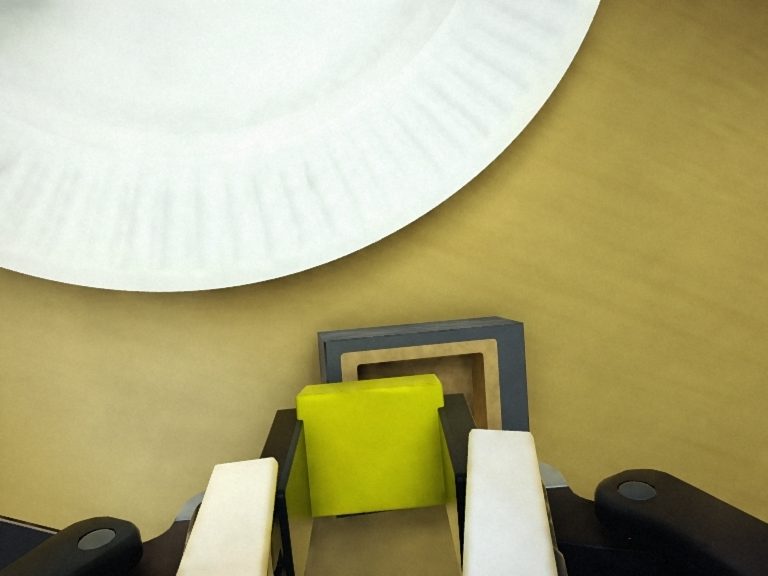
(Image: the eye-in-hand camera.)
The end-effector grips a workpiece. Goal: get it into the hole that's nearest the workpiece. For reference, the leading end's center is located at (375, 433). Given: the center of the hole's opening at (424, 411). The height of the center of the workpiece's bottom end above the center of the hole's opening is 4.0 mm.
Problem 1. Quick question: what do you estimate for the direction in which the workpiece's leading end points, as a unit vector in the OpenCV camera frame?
[0.00, 0.02, 1.00]
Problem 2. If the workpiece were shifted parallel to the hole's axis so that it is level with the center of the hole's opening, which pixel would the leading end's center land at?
(372, 429)
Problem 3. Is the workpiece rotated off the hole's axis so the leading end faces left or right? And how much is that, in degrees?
right, 10 deg
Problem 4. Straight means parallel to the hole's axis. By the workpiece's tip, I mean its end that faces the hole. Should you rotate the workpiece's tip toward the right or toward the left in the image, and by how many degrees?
Toward the left, 10°
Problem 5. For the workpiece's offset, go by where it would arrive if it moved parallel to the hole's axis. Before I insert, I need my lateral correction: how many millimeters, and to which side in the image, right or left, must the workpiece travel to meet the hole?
13.1 mm, right
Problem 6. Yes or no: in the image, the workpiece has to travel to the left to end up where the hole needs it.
No
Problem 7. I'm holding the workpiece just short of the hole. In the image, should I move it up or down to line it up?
up
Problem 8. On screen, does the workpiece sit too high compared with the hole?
No
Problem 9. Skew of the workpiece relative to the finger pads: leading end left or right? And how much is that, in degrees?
0 deg
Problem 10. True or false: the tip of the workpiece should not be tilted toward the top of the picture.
False
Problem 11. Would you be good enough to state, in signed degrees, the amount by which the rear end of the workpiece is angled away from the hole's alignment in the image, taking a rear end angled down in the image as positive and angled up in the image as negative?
-4°
